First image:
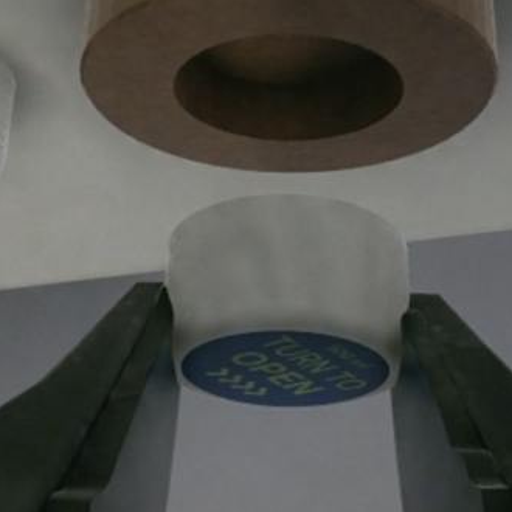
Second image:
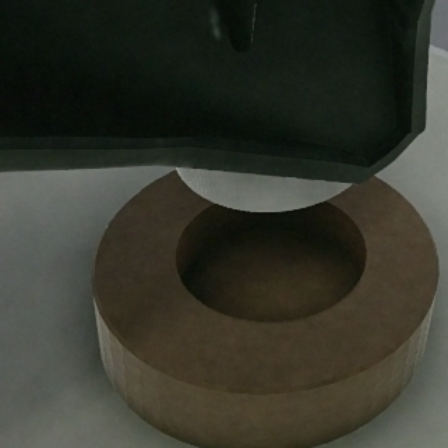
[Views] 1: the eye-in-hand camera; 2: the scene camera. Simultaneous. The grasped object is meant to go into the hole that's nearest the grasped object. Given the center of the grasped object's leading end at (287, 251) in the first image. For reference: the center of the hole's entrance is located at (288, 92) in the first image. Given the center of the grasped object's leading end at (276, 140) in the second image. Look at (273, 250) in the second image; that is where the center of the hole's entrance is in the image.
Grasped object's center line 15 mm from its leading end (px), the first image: (285, 364)
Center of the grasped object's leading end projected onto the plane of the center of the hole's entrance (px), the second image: (272, 250)
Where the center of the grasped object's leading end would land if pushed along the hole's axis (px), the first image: (289, 91)

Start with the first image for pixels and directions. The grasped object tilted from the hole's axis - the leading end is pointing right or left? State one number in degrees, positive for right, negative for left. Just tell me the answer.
0
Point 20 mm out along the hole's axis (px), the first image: (286, 231)

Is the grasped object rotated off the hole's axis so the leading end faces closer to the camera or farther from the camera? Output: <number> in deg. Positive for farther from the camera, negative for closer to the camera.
+7

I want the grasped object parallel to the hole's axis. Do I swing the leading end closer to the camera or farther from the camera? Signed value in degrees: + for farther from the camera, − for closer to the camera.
-7

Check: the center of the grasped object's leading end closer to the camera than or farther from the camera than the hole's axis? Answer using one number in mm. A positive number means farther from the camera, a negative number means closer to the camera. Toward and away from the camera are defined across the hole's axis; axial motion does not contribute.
0

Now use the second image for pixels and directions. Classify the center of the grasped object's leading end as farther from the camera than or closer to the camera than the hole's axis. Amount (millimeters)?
0 mm
